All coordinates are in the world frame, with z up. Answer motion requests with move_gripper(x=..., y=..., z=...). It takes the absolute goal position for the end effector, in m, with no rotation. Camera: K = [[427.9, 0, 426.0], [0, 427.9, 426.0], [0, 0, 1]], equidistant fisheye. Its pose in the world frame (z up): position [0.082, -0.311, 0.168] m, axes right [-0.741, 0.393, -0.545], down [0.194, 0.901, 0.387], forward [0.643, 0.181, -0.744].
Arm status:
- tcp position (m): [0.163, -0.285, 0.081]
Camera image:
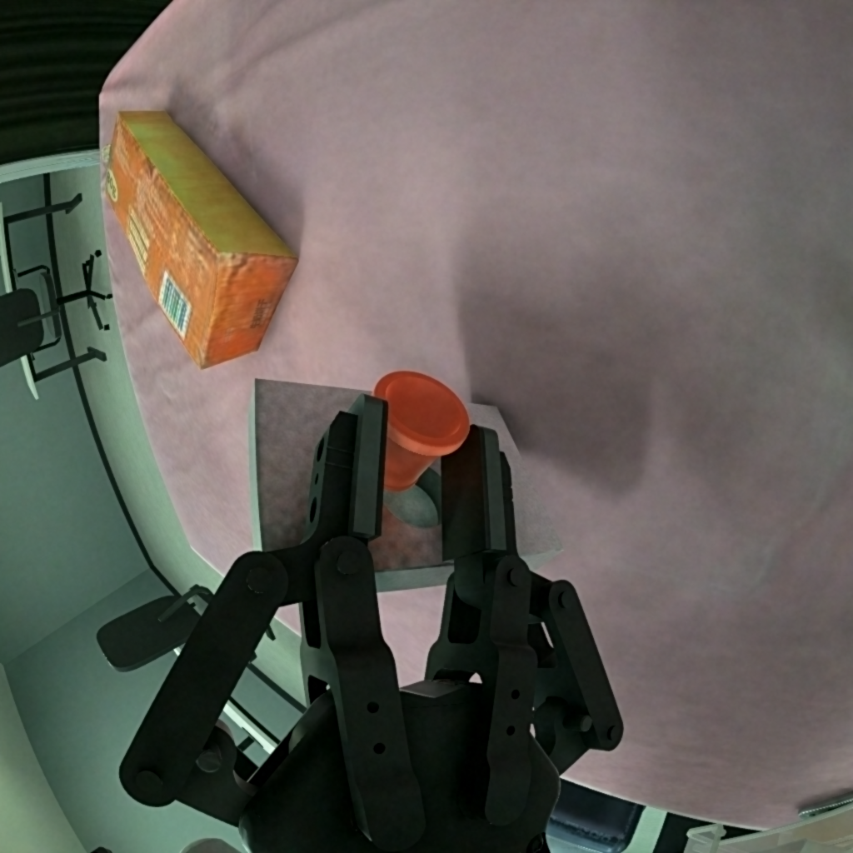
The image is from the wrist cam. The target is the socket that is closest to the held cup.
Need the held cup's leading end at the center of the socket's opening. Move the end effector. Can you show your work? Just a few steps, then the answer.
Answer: Now at [0.163, -0.285, 0.081]
Move by [-0.005, 0.012, -0.001]
x: 0.163 - 0.005 = 0.158
y: -0.285 + 0.012 = -0.273
z: 0.081 - 0.001 = 0.080
Answer: move_gripper(x=0.158, y=-0.273, z=0.080)
